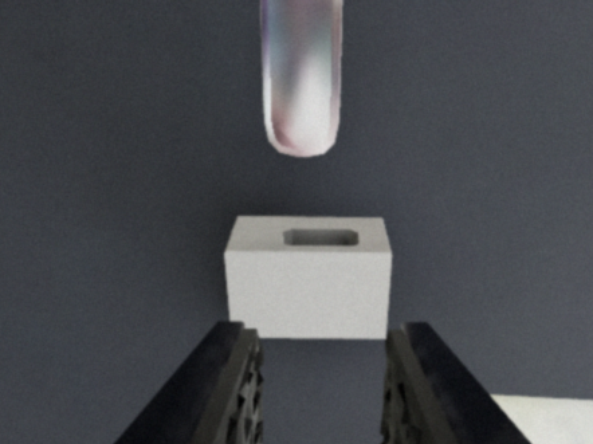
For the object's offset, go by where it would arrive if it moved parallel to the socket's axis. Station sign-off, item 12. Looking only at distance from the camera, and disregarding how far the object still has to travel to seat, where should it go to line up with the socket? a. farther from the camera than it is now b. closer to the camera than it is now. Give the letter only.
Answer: a
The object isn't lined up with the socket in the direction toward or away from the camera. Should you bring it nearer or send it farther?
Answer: Farther
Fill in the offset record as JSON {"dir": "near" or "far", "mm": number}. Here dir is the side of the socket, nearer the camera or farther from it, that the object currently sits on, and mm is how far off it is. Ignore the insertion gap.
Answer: {"dir": "near", "mm": 3.2}
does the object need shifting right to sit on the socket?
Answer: yes
